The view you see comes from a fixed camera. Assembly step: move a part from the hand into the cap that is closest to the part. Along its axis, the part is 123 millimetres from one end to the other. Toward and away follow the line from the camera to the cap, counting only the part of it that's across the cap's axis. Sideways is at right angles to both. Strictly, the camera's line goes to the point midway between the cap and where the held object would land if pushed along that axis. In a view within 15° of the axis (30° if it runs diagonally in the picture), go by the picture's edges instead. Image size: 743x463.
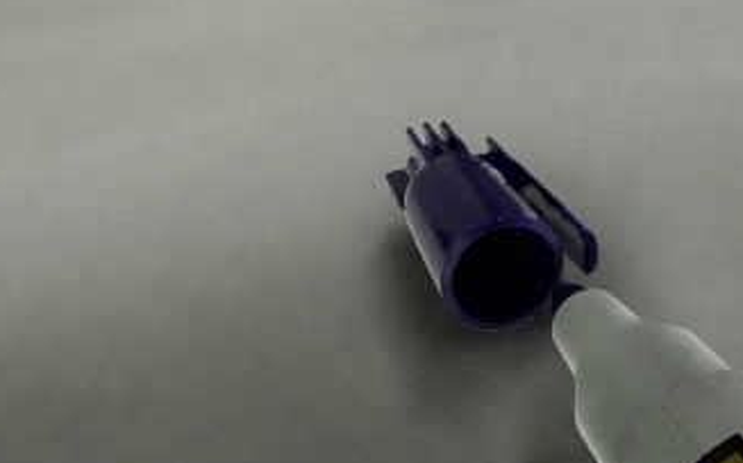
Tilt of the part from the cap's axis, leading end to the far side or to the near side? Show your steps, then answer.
If it were straight, the part would be seen about 38° from end-on
It's seen about 34° from end-on
Its back end leans 38 - 34 = 4° to the near side, so its leading end points to the far side
=> far side
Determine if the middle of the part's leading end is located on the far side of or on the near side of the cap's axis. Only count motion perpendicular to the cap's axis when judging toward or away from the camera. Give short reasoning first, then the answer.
Leading end at (558, 288), cap at (505, 276)
Gap along the axis ≈ 11.2 mm
Pushed straight in, it lands at (523, 243)
Its miss has a component of 16.3 px to the near side
Scale that way ≈ 6.96 px/mm
Offset = 16.3 / 6.96 = 2.3 mm
=> near side
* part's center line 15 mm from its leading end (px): (620, 362)
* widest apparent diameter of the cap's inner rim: 110 px
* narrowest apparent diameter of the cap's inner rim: 90 px
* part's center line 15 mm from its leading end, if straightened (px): (622, 370)
